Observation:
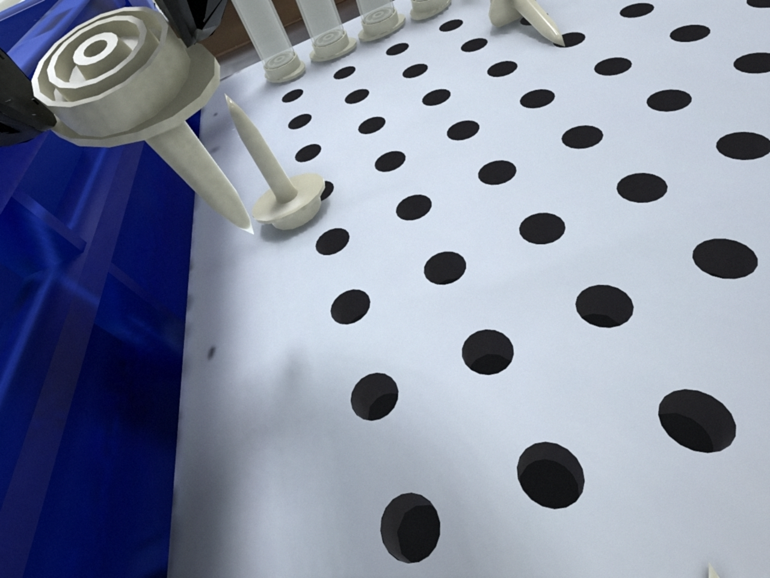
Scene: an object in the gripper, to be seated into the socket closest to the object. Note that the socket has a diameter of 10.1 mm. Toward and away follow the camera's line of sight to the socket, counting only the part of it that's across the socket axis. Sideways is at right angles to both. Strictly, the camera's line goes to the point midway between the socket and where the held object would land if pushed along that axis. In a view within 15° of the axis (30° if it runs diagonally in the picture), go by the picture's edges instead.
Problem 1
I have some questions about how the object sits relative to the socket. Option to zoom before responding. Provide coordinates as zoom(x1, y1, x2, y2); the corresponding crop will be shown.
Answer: zoom(70, 40, 460, 430)
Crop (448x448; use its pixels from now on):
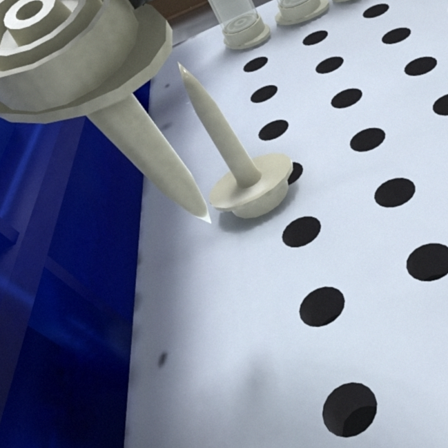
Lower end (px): (211, 223)
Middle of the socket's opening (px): (321, 306)
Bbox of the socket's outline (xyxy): [299, 286, 344, 327]
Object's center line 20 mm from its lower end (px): (141, 141)
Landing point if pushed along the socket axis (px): (280, 313)
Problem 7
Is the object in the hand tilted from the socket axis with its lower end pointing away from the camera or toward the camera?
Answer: Away
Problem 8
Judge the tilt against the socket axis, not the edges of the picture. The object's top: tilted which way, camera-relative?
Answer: Toward the camera.
